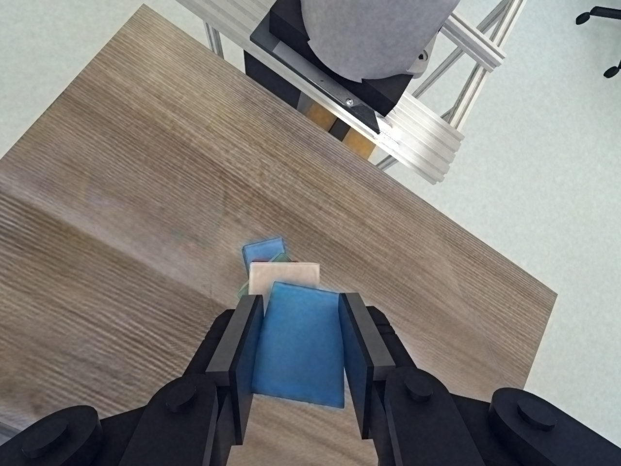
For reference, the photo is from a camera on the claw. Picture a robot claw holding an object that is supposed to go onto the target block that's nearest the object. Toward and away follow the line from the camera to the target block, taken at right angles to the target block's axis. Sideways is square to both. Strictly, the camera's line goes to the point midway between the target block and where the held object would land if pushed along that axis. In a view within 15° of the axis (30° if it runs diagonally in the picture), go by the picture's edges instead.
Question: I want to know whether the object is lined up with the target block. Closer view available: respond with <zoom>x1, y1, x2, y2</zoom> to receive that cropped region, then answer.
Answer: <zoom>210, 210, 430, 430</zoom>
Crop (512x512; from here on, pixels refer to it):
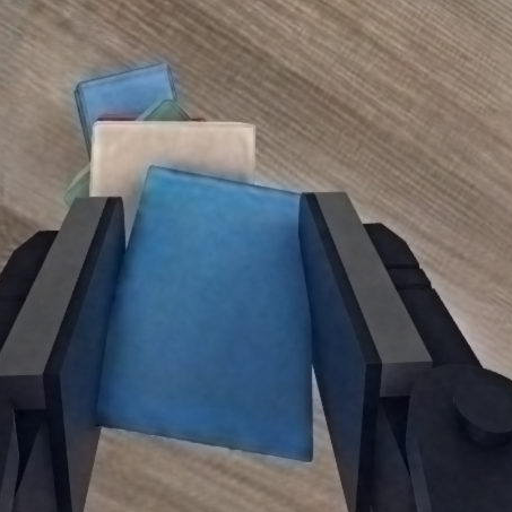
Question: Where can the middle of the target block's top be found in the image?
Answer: x=174, y=202
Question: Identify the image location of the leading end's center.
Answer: x=215, y=259
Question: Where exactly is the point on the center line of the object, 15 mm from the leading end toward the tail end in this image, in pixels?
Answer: x=216, y=289
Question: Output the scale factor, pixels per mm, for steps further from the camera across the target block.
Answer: 5.4
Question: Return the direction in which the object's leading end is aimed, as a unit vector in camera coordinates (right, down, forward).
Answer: [-0.05, 0.07, 1.00]
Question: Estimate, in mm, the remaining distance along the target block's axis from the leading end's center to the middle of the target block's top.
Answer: Unclear when looking along the axis: about 0 to 11 mm. A side view would help.
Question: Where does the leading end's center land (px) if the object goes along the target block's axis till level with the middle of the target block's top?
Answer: x=211, y=252
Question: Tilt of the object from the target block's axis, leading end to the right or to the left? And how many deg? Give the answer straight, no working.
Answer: Right, 8.1°
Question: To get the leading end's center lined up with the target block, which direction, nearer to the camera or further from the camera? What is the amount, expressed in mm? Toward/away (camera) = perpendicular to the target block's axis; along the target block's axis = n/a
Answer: Nearer, 12 mm
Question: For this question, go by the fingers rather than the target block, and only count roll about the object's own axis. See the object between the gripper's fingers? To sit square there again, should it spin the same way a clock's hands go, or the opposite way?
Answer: It should spin the opposite way to a clock's hands, by 11.8°.
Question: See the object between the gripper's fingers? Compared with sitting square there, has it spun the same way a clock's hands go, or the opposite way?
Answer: It has spun the same way as a clock's hands, by 11.8°.
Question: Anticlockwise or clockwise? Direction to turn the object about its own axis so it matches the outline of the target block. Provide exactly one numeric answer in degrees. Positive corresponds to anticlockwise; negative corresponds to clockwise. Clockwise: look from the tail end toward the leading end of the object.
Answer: 9.9
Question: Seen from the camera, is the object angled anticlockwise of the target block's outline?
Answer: No
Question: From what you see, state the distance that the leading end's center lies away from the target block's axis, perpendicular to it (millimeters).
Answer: 12 mm
